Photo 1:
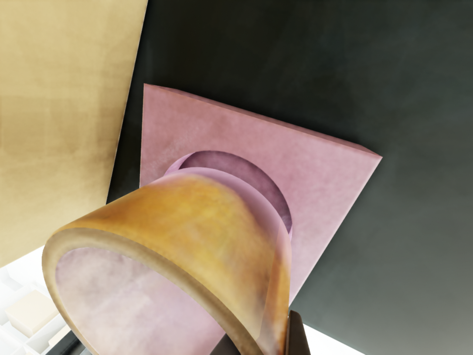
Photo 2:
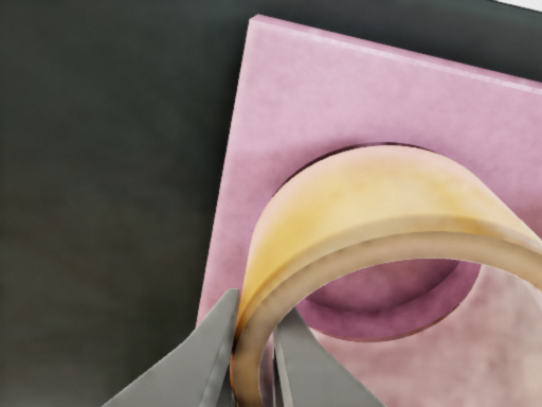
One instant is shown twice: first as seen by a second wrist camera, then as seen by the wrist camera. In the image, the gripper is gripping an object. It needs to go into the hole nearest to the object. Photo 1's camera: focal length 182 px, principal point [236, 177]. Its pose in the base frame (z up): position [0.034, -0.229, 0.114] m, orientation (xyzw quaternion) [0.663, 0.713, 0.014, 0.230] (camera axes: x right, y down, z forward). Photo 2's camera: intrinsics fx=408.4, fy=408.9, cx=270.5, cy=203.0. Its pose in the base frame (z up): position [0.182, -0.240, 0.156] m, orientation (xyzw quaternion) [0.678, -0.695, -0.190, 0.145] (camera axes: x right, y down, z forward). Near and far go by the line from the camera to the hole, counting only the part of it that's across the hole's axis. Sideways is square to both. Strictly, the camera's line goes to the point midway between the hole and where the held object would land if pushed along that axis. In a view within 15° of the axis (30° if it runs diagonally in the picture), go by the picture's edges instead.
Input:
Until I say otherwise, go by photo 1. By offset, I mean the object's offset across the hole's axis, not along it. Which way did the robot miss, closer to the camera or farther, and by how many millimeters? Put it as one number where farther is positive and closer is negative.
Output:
+2.9 mm
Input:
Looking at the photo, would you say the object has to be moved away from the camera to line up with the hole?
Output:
No
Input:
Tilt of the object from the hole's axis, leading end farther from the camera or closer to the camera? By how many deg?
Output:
closer, 0.8°
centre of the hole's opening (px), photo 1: [217, 221]
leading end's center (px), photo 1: [210, 241]
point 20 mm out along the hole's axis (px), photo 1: [201, 243]
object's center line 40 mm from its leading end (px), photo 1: [158, 317]
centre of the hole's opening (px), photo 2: [371, 252]
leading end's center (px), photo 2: [373, 264]
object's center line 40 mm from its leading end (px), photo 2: [402, 359]
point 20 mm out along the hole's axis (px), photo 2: [381, 288]
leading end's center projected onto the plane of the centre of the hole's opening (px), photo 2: [367, 243]
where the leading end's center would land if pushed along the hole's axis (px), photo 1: [219, 227]
